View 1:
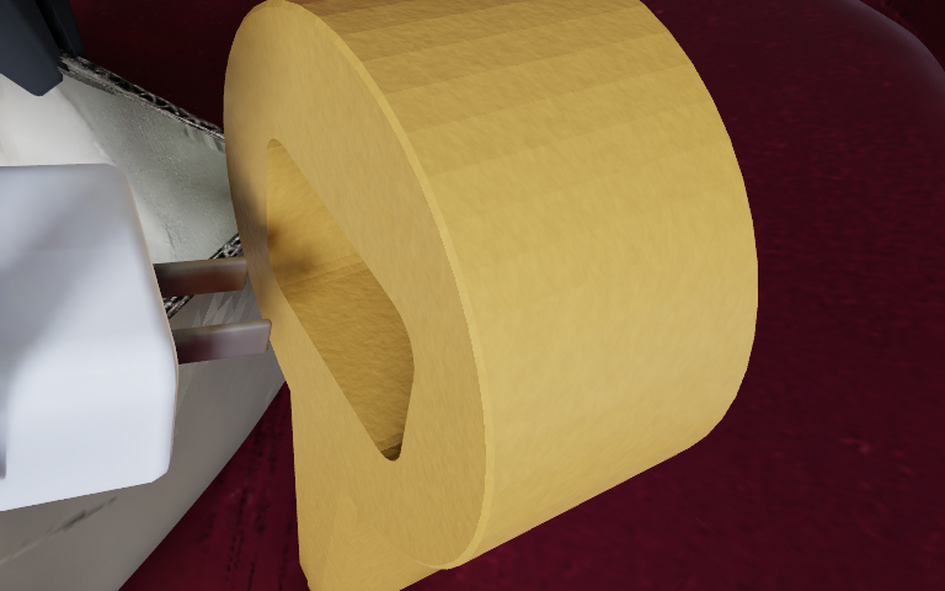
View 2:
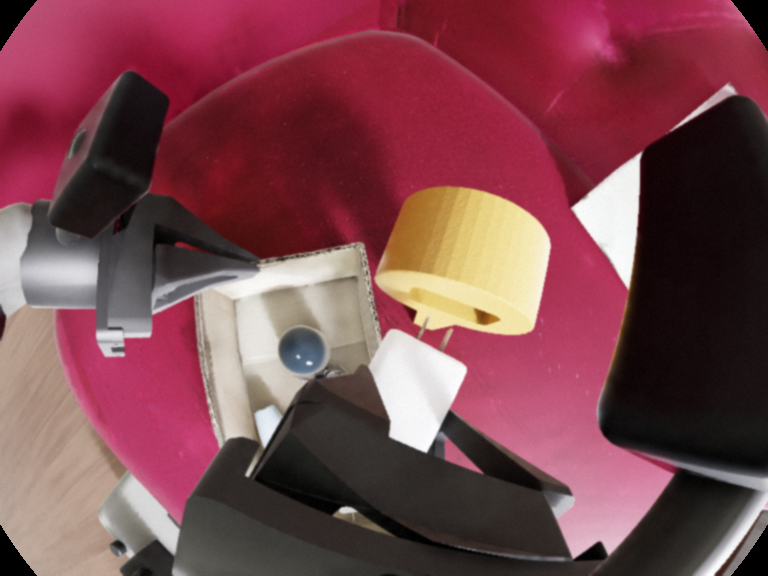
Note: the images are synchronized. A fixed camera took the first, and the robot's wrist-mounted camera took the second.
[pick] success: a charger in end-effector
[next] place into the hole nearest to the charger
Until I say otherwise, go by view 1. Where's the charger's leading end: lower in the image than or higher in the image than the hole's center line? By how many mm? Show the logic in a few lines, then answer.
Leading end at (257, 303), hole at (330, 298)
Gap along the axis ≈ 9.6 mm
Pushed straight in, it lands at (319, 283)
Its miss has a component of 17.6 px up in the image
Scale that way ≈ 6.82 px/mm
Offset = 17.6 / 6.82 = 2.6 mm
Answer: Higher, 2.6 mm

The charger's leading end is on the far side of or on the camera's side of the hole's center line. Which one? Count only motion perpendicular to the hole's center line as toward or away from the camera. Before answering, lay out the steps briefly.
View 1: leading end at (257, 303), hole at (330, 298)
View 2: leading end at (439, 323), hole at (452, 307)
Let g be the gap along the axis, d the offset away from view 1's camera, and s the offset downward in view 1
s ≈ -2.6 mm
In view 1 it looks 10.0 mm out along the axis: 0.95 g + 0.32 d = 10.0
In view 2 it looks -3.7 mm across the axis (right is positive): -0.76 d + 0.65 s = -3.7
Solving: g = 9.6 mm, d = 2.6 mm
Answer: Far side

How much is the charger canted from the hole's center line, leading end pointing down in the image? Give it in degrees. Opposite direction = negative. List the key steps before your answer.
Leading end at (257, 303)
30 mm back along its center line: (25, 328)
If it were straight, that would be at (35, 374)
The difference has a component of 46.5 px up in the image
At about 7.86 px/mm, that's 46.5 / 7.86 = 5.9 mm
Its tail end leans asin(5.9 / 30) = 11° that way, so its leading end points down in the image
Answer: 11

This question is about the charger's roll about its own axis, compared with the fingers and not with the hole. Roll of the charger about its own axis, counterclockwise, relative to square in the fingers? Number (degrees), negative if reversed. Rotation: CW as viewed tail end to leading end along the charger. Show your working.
Across its leading end, its midline runs from (245, 269) to (270, 339)
Square in the fingers, that would run from (246, 263) to (269, 345)
So it's rolled about 12° counterclockwise
Answer: 12
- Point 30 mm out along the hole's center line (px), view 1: (120, 367)
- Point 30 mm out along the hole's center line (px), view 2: (432, 365)
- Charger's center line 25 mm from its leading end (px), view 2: (417, 368)
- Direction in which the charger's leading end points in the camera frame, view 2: [0.47, -0.82, 0.34]
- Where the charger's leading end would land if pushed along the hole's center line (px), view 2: (445, 305)
